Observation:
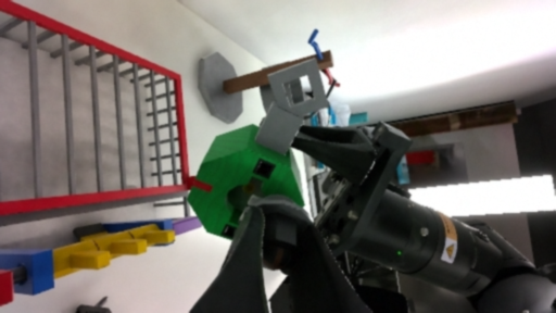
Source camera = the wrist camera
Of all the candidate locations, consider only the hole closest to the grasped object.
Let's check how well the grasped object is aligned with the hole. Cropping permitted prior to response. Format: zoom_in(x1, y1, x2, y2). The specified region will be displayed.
zoom_in(190, 133, 370, 313)
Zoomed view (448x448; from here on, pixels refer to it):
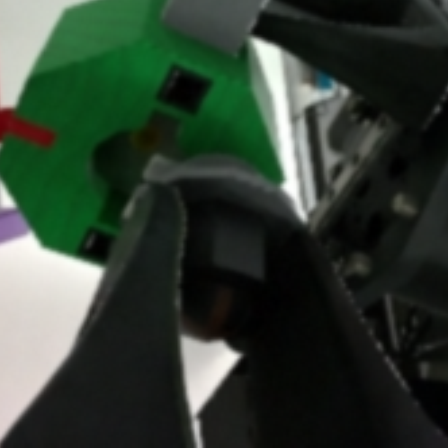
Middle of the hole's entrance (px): [140, 173]
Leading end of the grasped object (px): [217, 184]
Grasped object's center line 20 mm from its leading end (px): [212, 255]
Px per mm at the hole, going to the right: 4.1
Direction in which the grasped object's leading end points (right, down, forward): [0.05, -0.61, 0.79]
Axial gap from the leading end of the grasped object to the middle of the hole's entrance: 3.7 mm
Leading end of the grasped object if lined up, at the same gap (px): [138, 182]
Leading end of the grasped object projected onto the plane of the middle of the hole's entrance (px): [217, 174]
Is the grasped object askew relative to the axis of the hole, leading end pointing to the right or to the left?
Right
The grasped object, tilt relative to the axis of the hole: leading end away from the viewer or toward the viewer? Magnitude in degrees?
Toward, 10 deg
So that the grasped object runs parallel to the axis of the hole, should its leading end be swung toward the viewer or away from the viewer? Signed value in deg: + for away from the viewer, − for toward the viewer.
10
